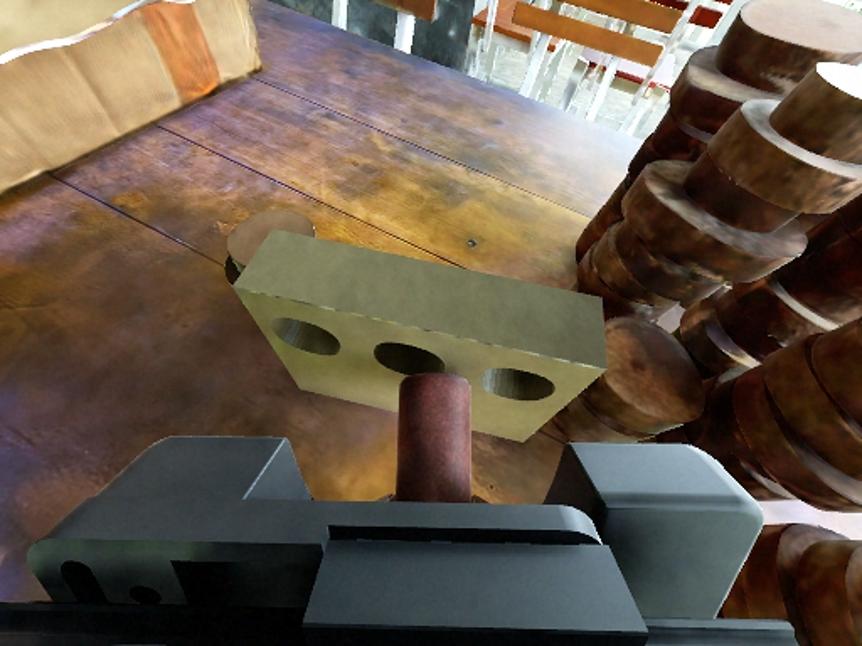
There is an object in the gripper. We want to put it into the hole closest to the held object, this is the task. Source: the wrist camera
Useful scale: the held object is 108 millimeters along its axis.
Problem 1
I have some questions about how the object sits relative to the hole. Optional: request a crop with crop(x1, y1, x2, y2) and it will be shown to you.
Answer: crop(280, 280, 520, 520)
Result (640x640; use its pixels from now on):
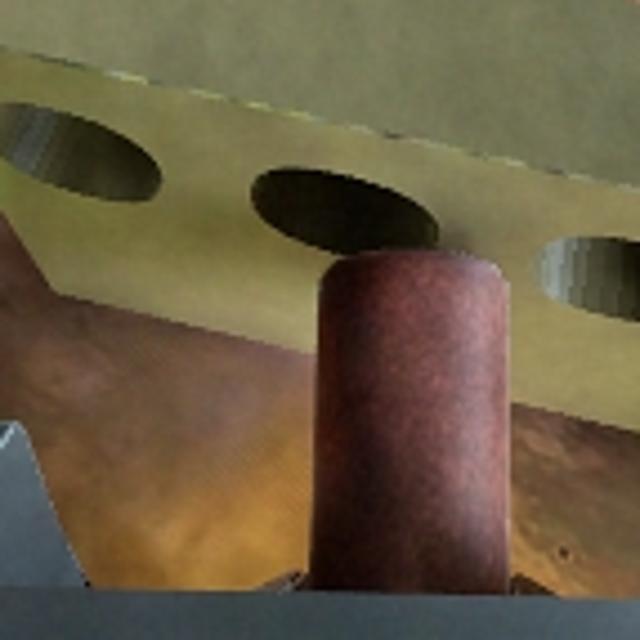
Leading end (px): (412, 261)
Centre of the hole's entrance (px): (344, 218)
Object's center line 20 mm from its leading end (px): (411, 380)
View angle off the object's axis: 78°
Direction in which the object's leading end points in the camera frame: [0.02, -0.93, 0.36]
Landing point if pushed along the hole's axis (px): (419, 233)
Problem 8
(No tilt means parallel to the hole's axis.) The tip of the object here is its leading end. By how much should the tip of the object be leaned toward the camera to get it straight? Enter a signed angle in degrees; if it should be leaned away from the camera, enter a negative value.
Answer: -11°
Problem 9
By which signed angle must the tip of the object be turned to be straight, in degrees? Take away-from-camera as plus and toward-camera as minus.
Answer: +11°
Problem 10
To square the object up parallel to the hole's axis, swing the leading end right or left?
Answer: Right
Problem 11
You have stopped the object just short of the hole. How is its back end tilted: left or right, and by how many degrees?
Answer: Right, 13°
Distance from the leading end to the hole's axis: 14 mm
